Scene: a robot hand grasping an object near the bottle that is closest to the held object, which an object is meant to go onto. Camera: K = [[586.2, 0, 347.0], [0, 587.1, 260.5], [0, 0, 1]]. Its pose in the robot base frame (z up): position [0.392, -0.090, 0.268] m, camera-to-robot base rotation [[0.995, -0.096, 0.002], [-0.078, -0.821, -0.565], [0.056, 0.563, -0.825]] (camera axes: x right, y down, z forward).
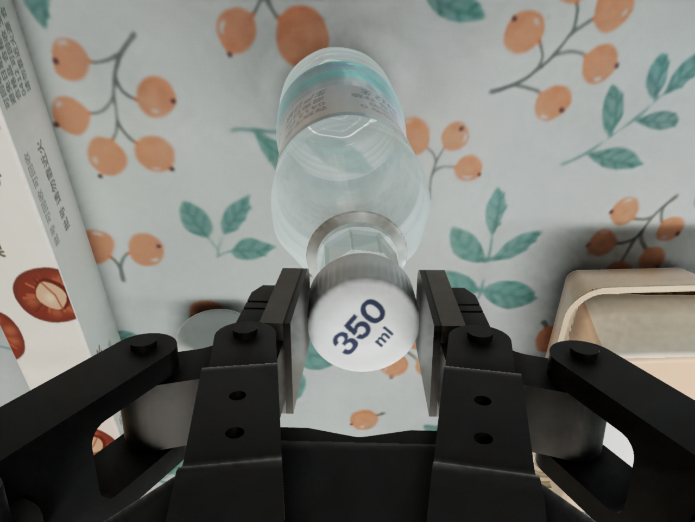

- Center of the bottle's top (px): [360, 282]
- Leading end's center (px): [361, 299]
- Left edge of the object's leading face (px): [308, 305]
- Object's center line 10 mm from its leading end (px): [363, 319]
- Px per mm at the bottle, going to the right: 3.3
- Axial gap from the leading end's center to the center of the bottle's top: 11.5 mm
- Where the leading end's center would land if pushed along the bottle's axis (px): [358, 275]
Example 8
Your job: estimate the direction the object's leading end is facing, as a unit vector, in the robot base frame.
[0.02, -0.12, -0.99]
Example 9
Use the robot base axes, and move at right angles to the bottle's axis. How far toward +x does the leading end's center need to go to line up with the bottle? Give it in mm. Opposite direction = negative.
+0.5
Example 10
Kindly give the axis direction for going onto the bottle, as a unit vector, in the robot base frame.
[0.00, 0.00, -1.00]
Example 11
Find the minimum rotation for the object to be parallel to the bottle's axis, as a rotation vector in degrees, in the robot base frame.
[7, 1, 0]
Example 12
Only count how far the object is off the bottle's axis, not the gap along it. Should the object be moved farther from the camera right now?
Yes
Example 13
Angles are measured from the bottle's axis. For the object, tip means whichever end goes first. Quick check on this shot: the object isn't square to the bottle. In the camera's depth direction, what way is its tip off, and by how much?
Away from the camera, 7.1°
